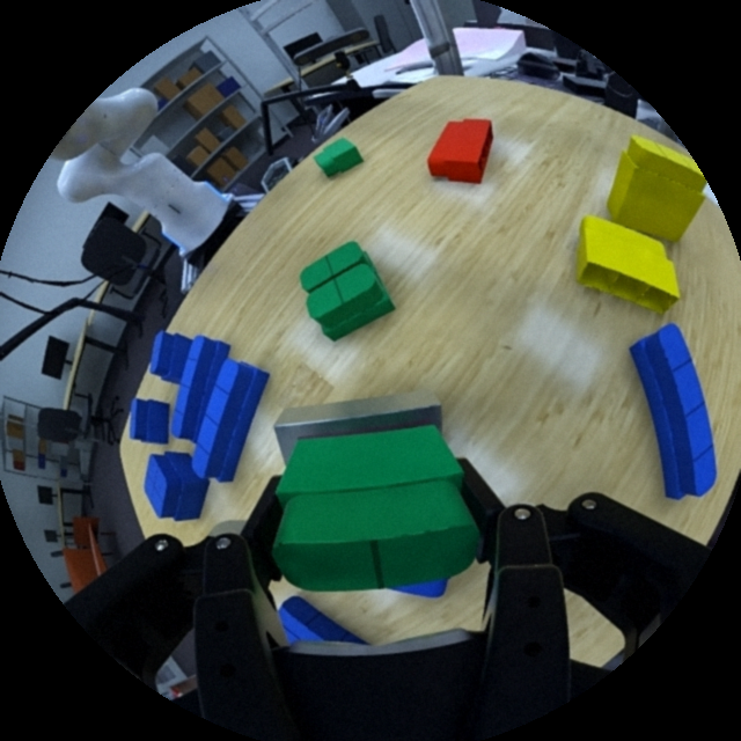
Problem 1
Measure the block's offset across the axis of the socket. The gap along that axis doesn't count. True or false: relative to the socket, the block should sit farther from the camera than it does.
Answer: True
